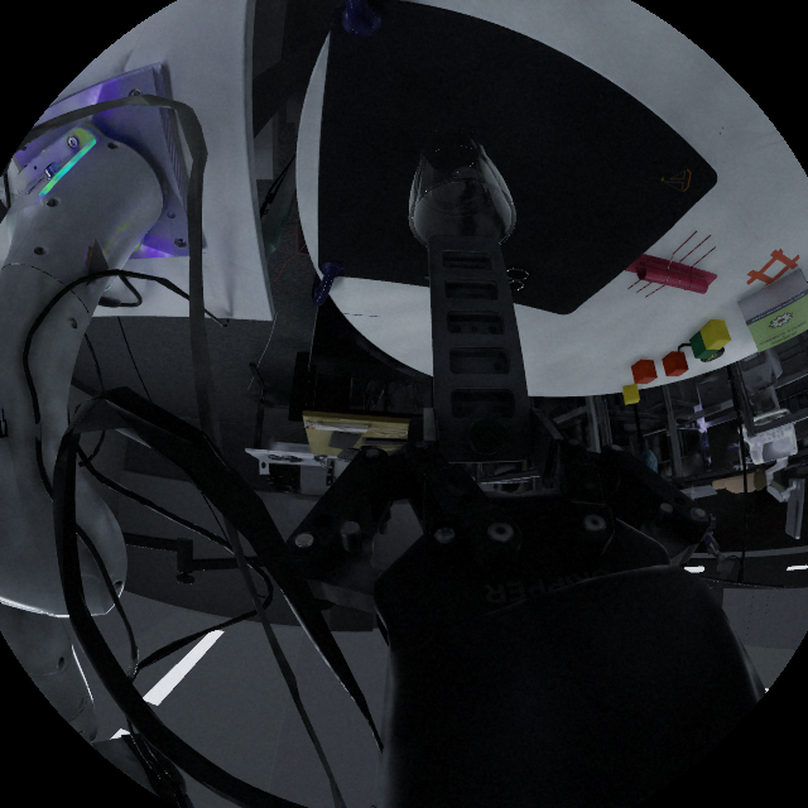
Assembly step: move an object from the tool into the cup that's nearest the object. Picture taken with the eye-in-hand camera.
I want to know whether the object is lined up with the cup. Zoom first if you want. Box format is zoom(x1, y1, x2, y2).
zoom(270, 0, 690, 420)
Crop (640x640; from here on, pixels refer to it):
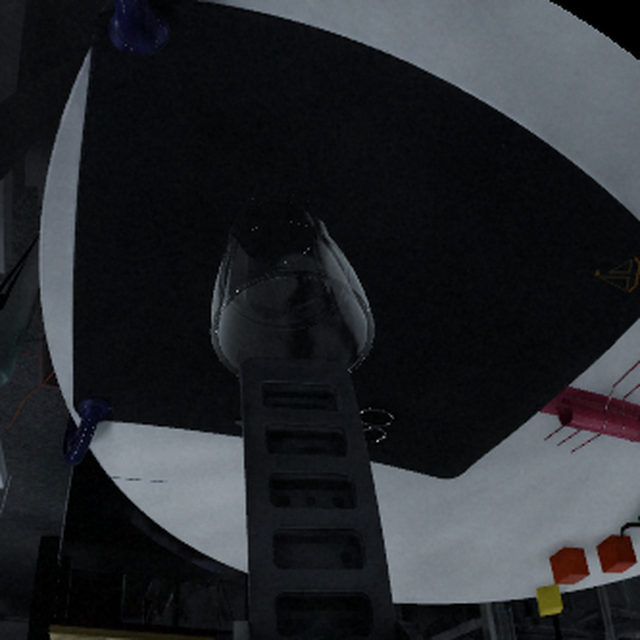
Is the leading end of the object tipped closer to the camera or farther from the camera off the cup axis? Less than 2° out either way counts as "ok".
ok
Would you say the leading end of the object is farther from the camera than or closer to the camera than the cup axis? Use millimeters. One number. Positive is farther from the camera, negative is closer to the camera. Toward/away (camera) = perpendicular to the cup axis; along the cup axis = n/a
+0.3
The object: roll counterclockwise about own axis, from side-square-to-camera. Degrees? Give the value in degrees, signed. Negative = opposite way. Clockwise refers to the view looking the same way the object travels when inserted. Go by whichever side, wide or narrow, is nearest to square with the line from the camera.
-14
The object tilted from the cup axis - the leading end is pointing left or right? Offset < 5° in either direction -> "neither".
neither
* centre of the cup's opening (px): (293, 337)
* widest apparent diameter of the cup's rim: 150 px
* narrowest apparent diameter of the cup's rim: 109 px
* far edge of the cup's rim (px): (300, 386)
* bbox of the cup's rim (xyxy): [217, 277, 367, 386]
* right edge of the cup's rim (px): (367, 330)
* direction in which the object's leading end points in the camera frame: [0.01, -0.95, 0.31]
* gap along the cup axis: 17.1 mm
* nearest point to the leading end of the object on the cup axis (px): (297, 360)
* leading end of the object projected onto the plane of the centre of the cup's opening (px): (290, 337)
